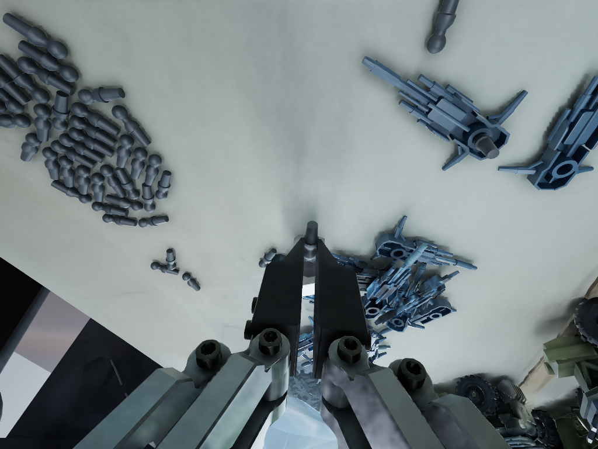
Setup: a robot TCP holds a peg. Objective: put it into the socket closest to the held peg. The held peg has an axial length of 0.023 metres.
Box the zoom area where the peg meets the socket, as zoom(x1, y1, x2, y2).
zoom(270, 210, 370, 310)
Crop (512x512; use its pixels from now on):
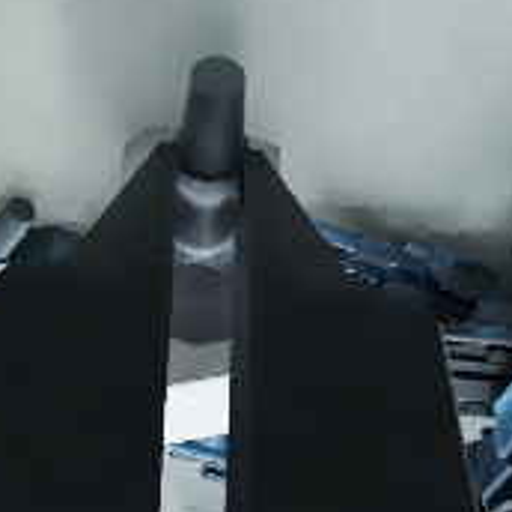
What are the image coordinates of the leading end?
(200, 239)
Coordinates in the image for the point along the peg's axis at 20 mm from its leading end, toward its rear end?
(215, 100)
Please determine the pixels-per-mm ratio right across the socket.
9.6
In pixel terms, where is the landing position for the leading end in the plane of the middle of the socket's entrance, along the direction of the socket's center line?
(195, 275)
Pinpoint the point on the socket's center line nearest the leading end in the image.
(204, 247)
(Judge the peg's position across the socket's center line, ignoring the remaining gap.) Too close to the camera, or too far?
Too far.
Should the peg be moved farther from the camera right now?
No
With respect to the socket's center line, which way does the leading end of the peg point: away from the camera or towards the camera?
towards
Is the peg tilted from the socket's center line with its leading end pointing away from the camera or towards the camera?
towards
